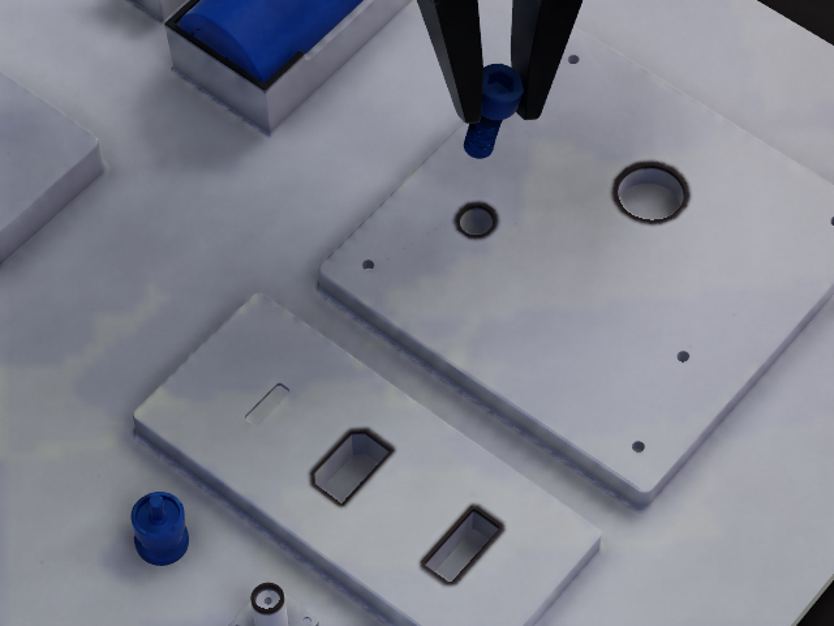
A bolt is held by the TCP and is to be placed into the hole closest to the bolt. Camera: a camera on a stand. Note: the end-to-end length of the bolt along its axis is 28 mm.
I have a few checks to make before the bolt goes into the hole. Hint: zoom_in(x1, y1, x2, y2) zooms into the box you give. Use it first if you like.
zoom_in(340, 50, 580, 290)
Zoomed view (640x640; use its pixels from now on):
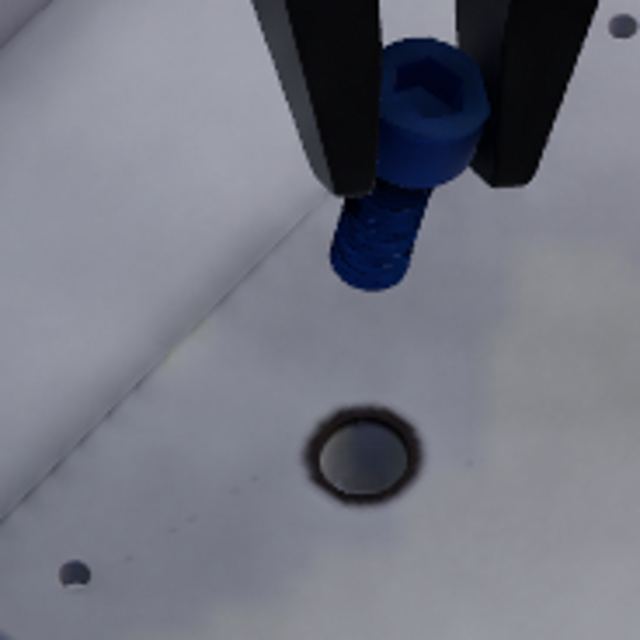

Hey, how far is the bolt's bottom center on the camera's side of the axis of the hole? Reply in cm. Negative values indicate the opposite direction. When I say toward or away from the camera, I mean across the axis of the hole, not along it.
-0.2

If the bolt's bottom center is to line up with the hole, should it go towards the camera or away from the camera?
towards

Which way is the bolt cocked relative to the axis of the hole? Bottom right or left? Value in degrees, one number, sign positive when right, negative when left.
-11

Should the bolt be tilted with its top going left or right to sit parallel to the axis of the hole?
left

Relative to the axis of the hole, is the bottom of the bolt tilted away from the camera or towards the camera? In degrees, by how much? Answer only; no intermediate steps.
towards, 1°
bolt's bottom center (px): (367, 263)
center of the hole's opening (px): (363, 455)
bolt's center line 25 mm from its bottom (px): (420, 108)
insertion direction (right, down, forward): [0.01, 0.54, 0.84]
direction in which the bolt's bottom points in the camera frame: [-0.18, 0.54, 0.82]
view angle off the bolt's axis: 39°
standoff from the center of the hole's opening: 3.1 cm
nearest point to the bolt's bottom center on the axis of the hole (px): (367, 276)
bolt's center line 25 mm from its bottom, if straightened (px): (370, 106)
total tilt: 11°
